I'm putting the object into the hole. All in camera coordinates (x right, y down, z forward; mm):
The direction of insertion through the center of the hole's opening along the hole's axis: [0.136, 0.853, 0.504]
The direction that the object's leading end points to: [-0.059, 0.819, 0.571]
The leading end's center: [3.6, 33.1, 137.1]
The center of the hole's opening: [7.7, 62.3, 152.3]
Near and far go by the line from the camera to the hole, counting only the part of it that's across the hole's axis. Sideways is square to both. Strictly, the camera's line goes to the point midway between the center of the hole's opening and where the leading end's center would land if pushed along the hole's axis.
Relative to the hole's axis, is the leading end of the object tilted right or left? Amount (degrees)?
Left, 11 deg

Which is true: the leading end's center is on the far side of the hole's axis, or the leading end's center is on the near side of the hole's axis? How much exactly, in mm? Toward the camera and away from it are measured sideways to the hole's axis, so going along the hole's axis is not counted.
Far side, 1.7 mm

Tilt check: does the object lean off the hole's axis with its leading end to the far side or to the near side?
Far side

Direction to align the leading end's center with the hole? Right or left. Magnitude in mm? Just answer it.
Left, 0.6 mm
